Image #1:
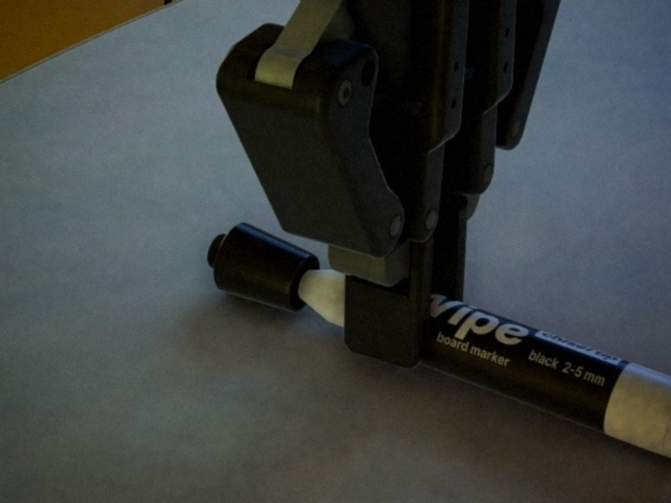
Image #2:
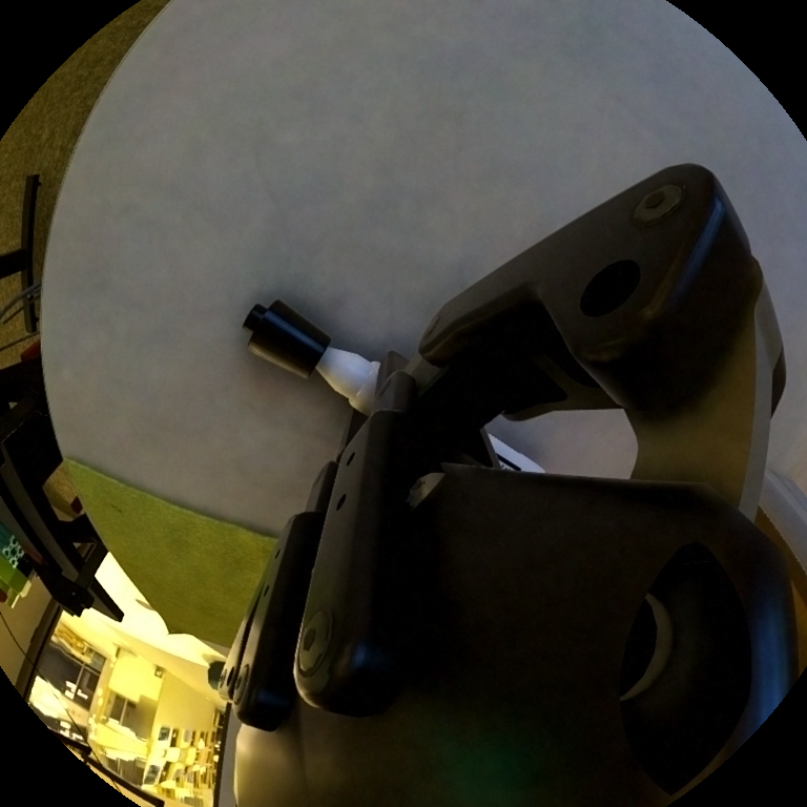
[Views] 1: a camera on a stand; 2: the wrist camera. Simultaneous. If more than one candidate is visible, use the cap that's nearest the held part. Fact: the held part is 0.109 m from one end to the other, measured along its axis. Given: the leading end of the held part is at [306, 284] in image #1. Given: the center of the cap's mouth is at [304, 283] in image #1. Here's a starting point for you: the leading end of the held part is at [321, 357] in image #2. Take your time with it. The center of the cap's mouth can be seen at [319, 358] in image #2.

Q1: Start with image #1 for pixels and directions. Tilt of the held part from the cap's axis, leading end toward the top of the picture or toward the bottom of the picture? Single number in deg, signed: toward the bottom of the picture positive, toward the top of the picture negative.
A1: 1
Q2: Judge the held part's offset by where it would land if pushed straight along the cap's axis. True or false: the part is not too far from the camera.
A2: False
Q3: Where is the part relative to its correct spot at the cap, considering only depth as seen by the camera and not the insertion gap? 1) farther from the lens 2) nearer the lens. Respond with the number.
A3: 1
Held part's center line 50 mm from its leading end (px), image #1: [474, 345]
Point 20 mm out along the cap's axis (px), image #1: [369, 307]
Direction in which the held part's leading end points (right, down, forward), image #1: [-0.86, -0.31, 0.41]
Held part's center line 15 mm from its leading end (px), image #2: [358, 379]
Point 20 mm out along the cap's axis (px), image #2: [368, 388]
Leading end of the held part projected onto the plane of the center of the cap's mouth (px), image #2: [320, 356]
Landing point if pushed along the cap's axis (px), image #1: [305, 283]
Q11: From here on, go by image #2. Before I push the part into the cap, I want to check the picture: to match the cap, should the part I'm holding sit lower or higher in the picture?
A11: lower
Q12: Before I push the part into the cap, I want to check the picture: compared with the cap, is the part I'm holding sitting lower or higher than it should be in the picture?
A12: higher
